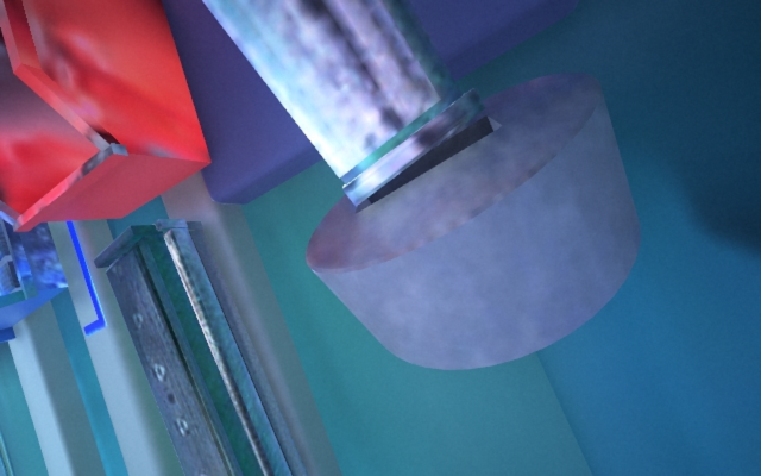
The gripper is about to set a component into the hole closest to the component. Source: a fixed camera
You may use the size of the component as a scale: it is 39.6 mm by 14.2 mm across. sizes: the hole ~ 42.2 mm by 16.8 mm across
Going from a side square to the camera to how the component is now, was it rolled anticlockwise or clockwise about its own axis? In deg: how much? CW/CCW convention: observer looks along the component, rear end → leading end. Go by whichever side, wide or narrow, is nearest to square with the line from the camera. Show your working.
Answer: Across its leading end, its midline runs from (355, 203) to (474, 112)
Square to the camera, that would run from (356, 200) to (479, 110)
So it's rolled about 10° anticlockwise
=> 10° anticlockwise

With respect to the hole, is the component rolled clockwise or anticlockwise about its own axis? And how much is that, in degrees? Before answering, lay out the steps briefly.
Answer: Across its leading end, its midline runs from (355, 203) to (474, 112)
Matched to the hole, that would run from (357, 197) to (481, 110)
So it's rolled about 18° anticlockwise
=> 18° anticlockwise

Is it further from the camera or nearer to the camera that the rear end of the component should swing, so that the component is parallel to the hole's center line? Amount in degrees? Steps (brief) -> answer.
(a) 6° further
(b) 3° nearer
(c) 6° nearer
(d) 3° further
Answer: If it were straight, the component would be seen about 77° from end-on
It's seen about 83° from end-on
Its rear end leans 83 - 77 = 6° further from the camera, so its leading end points nearer to the camera
=> c

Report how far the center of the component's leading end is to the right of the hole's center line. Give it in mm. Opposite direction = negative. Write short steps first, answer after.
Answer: Leading end at (413, 158), hole at (419, 165)
Gap along the axis ≈ 2.7 mm
Pushed straight in, it lands at (418, 166)
Its miss has a component of 1.4 px to the left
Scale that way ≈ 3.77 px/mm
Offset = 1.4 / 3.77 = 0.4 mm
=> -0.4

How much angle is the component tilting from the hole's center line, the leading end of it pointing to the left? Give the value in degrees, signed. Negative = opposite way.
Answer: -2

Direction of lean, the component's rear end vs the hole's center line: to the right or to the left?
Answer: left
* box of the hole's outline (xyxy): [353, 115, 503, 215]
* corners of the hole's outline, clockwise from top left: (363, 192), (486, 115), (503, 125), (353, 215)
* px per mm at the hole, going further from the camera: 0.9
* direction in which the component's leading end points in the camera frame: [0.59, 0.76, 0.27]
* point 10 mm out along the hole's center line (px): (400, 133)
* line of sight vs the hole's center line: 75°
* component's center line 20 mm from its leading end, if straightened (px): (371, 89)
